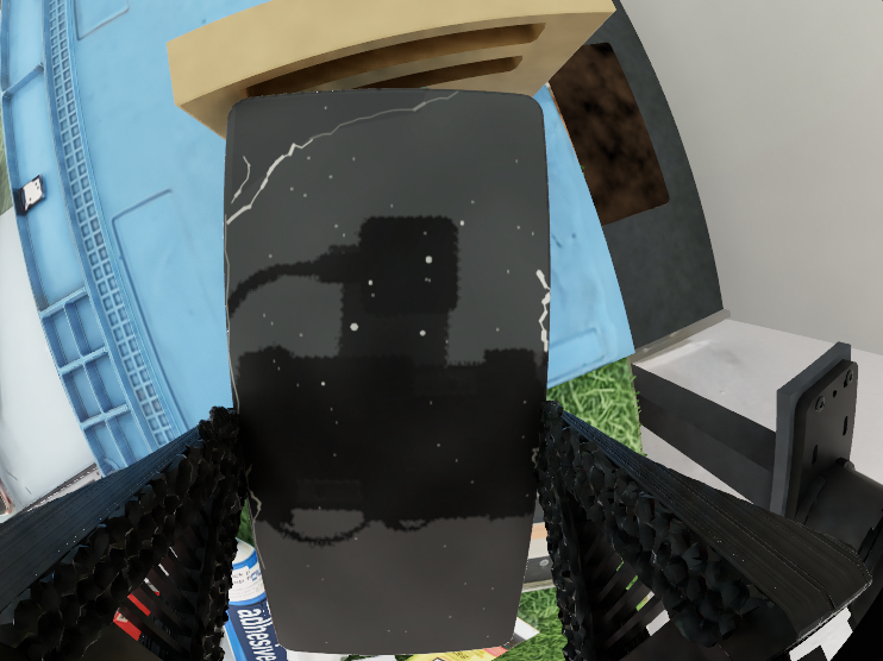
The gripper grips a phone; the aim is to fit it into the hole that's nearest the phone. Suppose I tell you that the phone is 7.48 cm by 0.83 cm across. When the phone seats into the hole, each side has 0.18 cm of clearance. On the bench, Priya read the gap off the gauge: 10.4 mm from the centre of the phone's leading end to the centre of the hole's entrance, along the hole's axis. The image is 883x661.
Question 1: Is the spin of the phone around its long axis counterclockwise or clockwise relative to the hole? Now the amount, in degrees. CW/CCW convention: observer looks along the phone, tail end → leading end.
0°

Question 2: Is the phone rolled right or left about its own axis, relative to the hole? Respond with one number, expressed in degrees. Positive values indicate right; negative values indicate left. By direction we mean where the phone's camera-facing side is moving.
0

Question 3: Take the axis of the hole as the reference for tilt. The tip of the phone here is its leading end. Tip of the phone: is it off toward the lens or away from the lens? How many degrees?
Away from the lens, 3°

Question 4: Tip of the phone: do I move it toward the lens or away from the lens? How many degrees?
Toward the lens, 3°

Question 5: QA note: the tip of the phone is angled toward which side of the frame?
Right

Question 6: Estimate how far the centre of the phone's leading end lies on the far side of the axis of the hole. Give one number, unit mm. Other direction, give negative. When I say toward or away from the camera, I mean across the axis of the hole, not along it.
-3.0

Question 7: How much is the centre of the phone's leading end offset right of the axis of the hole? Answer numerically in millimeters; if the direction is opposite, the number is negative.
-5.6

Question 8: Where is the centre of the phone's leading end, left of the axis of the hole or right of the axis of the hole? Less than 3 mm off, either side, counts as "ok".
Left

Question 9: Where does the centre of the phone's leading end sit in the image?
x=385, y=93

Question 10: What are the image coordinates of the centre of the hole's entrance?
x=397, y=54

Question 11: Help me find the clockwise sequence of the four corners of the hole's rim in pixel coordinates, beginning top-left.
x=237, y=91, x=548, y=22, x=534, y=42, x=251, y=107

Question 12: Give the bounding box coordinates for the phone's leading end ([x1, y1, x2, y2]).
[237, 85, 530, 107]

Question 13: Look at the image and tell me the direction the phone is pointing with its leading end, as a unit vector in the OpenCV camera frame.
[-0.01, -1.00, -0.10]

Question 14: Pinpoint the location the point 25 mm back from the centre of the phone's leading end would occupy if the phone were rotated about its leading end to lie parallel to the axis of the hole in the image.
x=414, y=191

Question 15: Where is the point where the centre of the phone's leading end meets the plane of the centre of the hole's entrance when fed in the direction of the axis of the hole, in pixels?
x=373, y=56

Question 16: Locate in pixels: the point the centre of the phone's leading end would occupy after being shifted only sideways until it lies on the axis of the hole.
x=409, y=90
